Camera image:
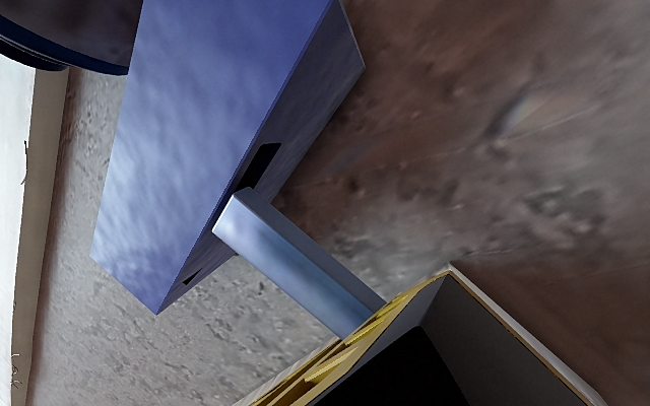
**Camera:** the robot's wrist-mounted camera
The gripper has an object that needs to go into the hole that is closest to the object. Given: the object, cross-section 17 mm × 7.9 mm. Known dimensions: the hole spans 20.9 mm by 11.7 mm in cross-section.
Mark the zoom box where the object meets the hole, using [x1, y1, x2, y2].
[50, 66, 390, 406]
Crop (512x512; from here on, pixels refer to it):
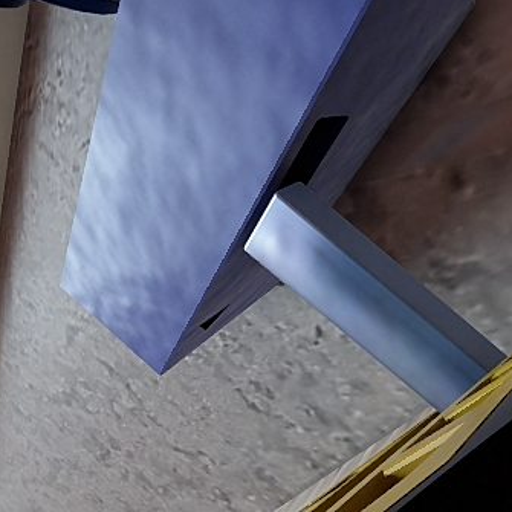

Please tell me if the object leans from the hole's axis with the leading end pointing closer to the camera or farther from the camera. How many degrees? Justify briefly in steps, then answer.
If it were straight, the object would be seen about 72° from end-on
It's seen about 74° from end-on
Its back end leans 74 - 72 = 2° farther from the camera, so its leading end points closer to the camera
Final answer: 2° closer

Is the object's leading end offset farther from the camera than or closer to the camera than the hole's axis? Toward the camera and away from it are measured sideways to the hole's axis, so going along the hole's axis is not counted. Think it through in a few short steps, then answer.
Leading end at (270, 214), hole at (310, 158)
Gap along the axis ≈ 1.2 mm
Pushed straight in, it lands at (265, 210)
Its miss has a component of 5.6 px farther from the camera
Scale that way ≈ 1.77 px/mm
Offset = 5.6 / 1.77 = 3.2 mm
Final answer: Farther

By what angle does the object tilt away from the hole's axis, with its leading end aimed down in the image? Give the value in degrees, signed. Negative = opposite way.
1
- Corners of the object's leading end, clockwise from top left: (274, 190), (300, 178), (267, 233), (240, 249)
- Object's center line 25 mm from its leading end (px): (365, 294)
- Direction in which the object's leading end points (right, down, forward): [-0.76, -0.65, -0.02]
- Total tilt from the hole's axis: 2°
